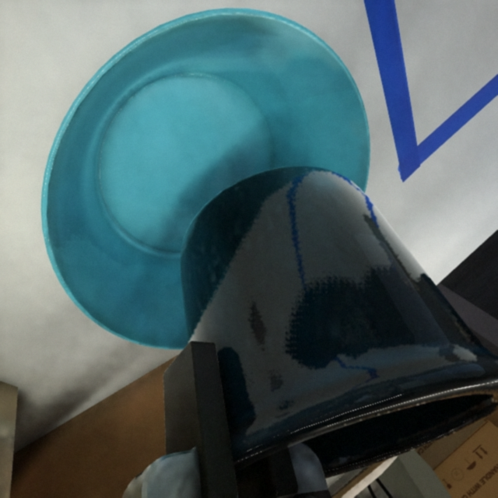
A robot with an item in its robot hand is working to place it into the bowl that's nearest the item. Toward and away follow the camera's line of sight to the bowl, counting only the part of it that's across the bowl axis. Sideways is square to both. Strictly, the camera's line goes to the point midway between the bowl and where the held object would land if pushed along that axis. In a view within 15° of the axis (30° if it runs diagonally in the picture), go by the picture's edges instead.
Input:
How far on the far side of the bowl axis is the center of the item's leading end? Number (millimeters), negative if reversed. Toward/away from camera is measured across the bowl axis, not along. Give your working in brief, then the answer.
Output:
Leading end at [276, 245], bowl at [240, 220]
Gap along the axis ≈ 18.0 mm
Pushed straight in, it lands at [259, 229]
Its miss has a component of 20.0 px to the far side
Scale that way ≈ 1.45 px/mm
Offset = 20.0 / 1.45 = 13.8 mm
So: 13.8
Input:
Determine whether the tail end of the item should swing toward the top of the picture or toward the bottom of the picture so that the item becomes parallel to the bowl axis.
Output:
up
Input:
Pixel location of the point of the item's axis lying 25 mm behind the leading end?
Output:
[291, 285]
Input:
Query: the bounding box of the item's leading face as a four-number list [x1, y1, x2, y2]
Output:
[180, 163, 366, 300]
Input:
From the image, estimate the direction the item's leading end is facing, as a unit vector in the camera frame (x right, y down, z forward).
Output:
[-0.22, -0.72, 0.66]
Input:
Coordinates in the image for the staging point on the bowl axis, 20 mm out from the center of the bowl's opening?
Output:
[259, 238]
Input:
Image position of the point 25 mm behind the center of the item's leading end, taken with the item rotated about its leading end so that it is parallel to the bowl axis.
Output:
[305, 273]
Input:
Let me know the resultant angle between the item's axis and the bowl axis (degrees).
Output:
20
